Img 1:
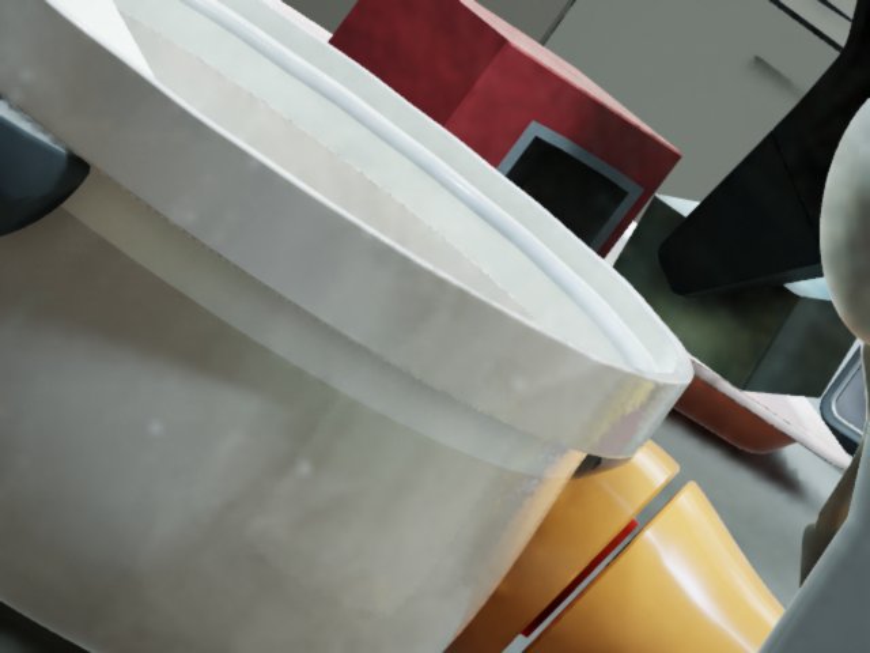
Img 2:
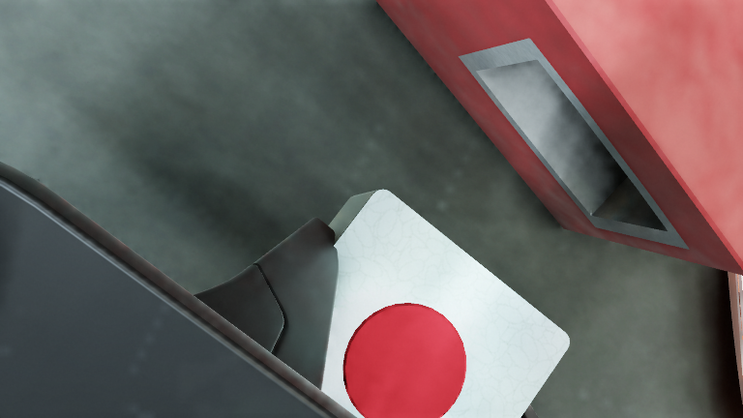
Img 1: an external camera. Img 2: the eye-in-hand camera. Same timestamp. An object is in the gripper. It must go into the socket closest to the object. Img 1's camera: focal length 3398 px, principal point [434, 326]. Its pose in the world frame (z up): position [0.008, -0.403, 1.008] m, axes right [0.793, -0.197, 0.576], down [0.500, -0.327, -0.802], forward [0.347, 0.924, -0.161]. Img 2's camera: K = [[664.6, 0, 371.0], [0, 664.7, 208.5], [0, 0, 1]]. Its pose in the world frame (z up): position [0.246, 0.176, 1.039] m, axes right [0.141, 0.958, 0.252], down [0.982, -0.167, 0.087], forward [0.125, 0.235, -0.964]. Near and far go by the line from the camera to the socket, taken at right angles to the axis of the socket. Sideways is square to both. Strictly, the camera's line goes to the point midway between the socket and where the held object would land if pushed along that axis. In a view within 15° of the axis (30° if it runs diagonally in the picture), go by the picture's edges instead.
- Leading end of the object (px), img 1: [668, 247]
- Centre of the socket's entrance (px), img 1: [549, 209]
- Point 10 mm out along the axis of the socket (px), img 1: [580, 236]
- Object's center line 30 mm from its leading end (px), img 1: [783, 329]
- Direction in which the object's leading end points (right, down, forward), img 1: [-0.71, -0.54, 0.46]
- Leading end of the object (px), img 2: [456, 259]
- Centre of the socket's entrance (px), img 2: [567, 147]
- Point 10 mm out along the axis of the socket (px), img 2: [531, 185]
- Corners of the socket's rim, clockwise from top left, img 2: [474, 71], [538, 59], [670, 232], [590, 215]
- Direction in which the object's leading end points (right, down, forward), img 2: [0.60, -0.79, 0.14]
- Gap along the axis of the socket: 31 mm
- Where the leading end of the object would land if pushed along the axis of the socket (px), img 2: [584, 128]
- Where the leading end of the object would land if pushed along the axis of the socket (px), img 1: [567, 163]

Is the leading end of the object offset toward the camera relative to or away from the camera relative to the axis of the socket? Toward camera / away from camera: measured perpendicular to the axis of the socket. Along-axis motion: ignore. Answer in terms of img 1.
Toward

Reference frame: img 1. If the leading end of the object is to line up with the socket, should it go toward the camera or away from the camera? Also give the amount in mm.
Away, 6 mm

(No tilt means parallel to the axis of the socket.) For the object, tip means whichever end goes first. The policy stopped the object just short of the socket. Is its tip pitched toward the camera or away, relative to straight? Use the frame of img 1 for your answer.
Its tip is pitched toward the camera.

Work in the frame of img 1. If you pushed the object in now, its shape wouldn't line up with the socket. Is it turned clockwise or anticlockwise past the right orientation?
It's turned anticlockwise past it.

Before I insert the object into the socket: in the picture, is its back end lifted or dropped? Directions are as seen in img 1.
Lifted

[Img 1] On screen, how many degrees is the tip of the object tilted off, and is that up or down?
4°, down

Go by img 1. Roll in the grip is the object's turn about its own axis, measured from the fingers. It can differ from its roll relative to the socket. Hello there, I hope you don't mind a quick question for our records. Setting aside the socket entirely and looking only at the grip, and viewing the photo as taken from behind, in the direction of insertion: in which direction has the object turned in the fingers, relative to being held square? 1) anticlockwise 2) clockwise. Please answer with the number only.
1

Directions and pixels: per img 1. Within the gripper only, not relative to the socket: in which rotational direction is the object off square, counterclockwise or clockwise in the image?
Counterclockwise
